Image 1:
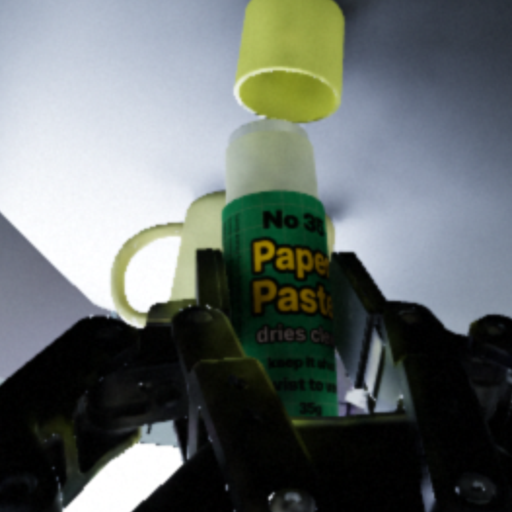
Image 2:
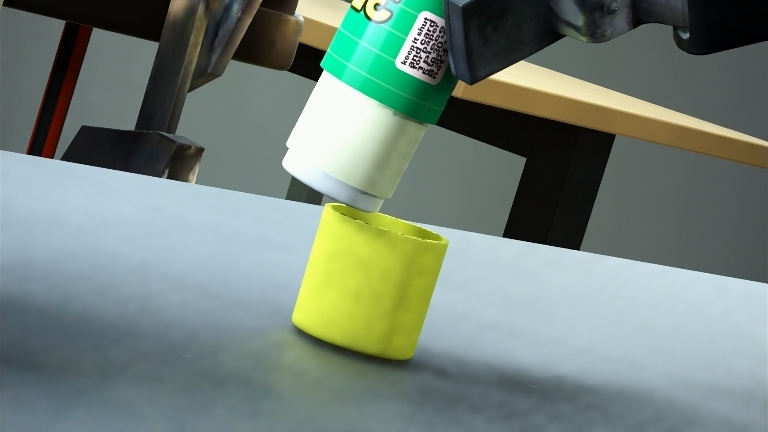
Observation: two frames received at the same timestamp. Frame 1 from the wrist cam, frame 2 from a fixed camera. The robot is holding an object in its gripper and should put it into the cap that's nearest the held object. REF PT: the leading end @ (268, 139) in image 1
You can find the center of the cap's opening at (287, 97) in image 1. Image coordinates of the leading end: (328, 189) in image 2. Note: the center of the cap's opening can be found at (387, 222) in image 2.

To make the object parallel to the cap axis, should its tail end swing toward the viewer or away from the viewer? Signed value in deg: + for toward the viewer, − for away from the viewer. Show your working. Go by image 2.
If it were straight, the object would be seen about 84° from end-on
It's seen about 82° from end-on
Its tail end leans 84 - 82 = 2° toward the viewer, so its leading end points away from the viewer
=> -2
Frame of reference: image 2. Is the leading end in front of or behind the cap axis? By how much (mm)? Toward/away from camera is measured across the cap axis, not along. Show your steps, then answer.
Image 2: leading end at (328, 189), cap at (387, 222)
Image 1: leading end at (268, 139), cap at (287, 97)
Let g be the gap along the axis, d the offset away from image 2's camera, and s the offset to the right in image 2
s ≈ -15.2 mm
In image 2 it looks 3.4 mm out along the axis: 0.99 g + 0.11 d = 3.4
In image 1 it looks -4.5 mm across the axis (right is positive): -0.64 d + 0.77 s = -4.5
Solving: g = 4.7 mm, d = -11.3 mm
=> In front, 11.3 mm
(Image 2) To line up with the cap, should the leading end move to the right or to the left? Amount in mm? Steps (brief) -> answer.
Leading end at (328, 189), cap at (387, 222)
Gap along the axis ≈ 4.7 mm
Pushed straight in, it lands at (322, 208)
Its miss has a component of 65.7 px to the left
Scale that way ≈ 4.31 px/mm
Offset = 65.7 / 4.31 = 15.2 mm
=> Right, 15.2 mm
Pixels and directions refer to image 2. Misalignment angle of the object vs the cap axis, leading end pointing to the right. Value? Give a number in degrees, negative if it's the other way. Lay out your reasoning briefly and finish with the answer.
Leading end at (328, 189)
30 mm back along its center line: (388, 73)
If it were straight, that would be at (366, 64)
The difference has a component of 23.8 px to the right
At about 4.39 px/mm, that's 23.8 / 4.39 = 5.4 mm
Its tail end leans asin(5.4 / 30) = 10° that way, so its leading end points to the left
=> -10
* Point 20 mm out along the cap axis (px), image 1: (280, 161)
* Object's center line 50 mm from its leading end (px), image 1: (277, 298)
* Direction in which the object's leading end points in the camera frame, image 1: [0.02, -0.92, 0.40]
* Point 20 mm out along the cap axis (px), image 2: (412, 141)
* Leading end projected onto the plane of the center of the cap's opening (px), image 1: (269, 126)
